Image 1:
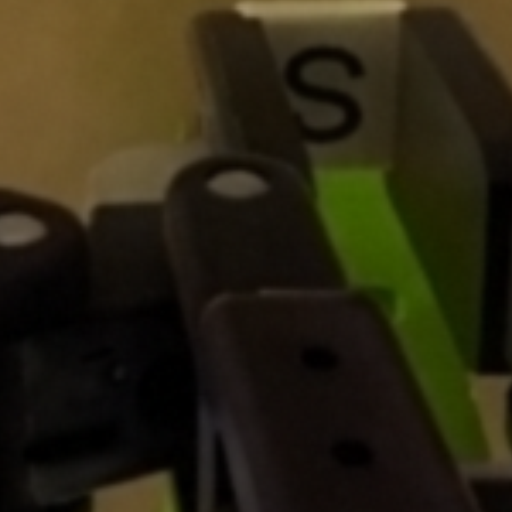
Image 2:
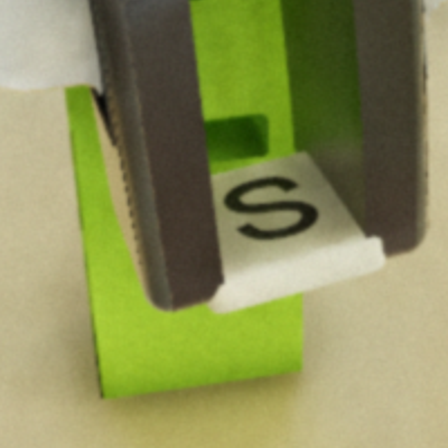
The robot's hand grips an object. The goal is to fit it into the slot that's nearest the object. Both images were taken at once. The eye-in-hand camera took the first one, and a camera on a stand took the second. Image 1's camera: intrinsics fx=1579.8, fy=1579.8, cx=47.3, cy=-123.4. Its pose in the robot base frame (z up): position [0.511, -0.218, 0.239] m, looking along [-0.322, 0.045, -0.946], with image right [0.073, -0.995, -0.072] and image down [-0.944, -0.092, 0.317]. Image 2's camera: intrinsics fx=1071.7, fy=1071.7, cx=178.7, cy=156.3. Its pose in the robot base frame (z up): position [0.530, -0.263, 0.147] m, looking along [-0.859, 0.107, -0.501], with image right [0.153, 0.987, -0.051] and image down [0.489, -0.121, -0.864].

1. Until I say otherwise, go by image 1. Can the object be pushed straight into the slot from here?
No. Tilt the object's back end 4.6° to the right, pivoting on its leading end. Turn it 6.1° clockwise, as seen from its back end. Move the object 2.0 mm to the right and 6.3 mm further from the camera. Then push it straight in.
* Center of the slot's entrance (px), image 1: [315, 296]
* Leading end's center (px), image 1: [315, 164]
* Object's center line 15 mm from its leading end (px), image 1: [322, 38]
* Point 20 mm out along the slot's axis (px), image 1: [337, 143]
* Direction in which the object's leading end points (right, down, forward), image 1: [0.01, 0.95, 0.31]
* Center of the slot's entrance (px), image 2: [192, 143]
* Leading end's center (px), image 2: [245, 180]
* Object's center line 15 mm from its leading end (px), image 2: [287, 254]
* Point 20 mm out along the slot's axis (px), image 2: [220, 225]
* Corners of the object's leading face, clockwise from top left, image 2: [163, 184], [322, 142], [325, 177], [169, 219]
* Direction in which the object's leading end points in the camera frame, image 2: [-0.23, -0.48, 0.84]
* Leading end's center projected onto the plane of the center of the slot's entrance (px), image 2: [213, 101]
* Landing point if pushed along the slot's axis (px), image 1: [292, 322]
